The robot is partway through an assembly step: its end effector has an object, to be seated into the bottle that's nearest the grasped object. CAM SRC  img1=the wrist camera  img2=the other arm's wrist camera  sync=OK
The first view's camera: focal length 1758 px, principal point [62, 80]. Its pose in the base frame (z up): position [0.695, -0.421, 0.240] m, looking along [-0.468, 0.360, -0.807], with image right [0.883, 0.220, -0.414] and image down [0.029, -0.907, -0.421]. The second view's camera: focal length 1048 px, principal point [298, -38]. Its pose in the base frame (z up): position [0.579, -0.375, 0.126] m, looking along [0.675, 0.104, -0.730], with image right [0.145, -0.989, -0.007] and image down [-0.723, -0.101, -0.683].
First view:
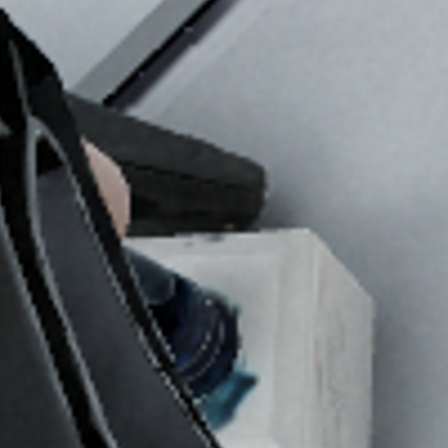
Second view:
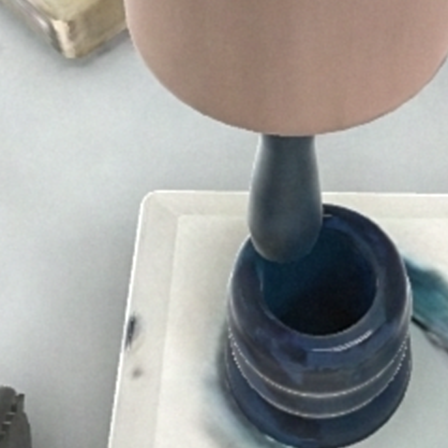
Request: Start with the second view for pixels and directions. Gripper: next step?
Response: Tilt the object's tail end 2.1° away from the viewer, pivoting on its leading end. Move the object 2.3 mm to the right and 1.9 mm toward the viewer. Then guide it straight in.
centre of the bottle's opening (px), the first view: [147, 312]
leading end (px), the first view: [161, 289]
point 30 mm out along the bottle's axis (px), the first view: [35, 218]
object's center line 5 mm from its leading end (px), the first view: [142, 276]
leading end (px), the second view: [283, 239]
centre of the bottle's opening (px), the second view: [319, 274]
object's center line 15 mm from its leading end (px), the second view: [288, 113]
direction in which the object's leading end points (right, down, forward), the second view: [-0.03, 0.66, 0.75]
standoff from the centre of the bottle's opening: 1.1 mm
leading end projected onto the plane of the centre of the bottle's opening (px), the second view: [283, 247]
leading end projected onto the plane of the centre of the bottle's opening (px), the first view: [164, 292]
